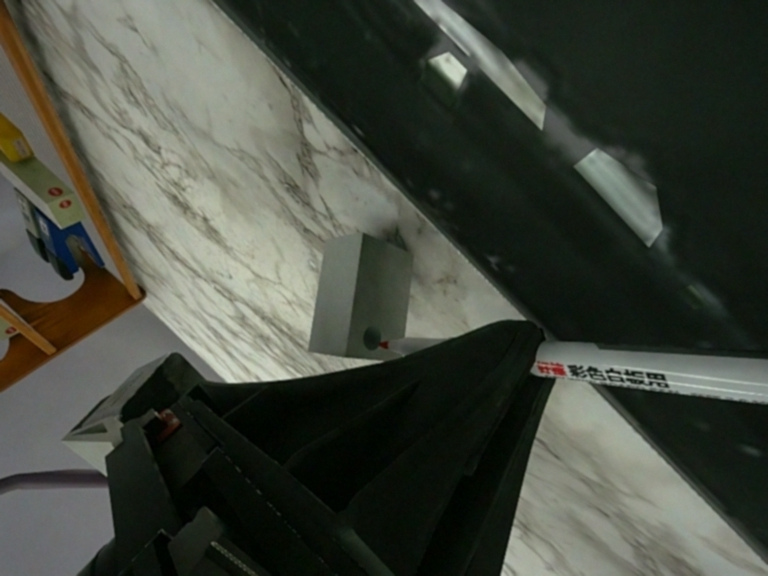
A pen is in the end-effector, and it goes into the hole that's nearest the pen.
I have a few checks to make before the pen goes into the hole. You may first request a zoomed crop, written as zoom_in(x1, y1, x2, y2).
zoom_in(310, 270, 440, 400)
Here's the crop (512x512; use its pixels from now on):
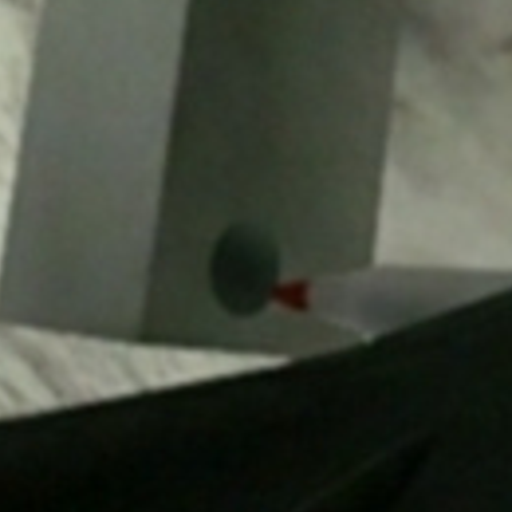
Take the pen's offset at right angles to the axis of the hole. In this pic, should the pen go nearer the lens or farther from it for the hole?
Farther
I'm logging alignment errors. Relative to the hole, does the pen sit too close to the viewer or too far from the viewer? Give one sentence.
It sits too close to the viewer.
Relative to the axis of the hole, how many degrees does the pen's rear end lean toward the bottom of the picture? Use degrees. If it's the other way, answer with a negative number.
-1
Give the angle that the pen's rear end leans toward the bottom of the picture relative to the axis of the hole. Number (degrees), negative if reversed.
-1
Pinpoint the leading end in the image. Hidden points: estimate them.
[273, 293]
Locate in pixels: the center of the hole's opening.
[246, 268]
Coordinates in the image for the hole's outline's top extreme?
[251, 218]
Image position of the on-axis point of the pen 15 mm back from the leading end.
[376, 302]
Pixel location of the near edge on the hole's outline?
[209, 264]
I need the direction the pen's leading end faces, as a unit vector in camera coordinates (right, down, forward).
[-0.72, 0.05, 0.69]
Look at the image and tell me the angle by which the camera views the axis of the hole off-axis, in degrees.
44
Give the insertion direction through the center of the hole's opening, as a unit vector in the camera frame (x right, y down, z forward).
[-0.72, 0.03, 0.69]
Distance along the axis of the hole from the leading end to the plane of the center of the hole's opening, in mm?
15.0 mm
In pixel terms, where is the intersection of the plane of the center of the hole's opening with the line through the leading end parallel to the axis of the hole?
[184, 283]
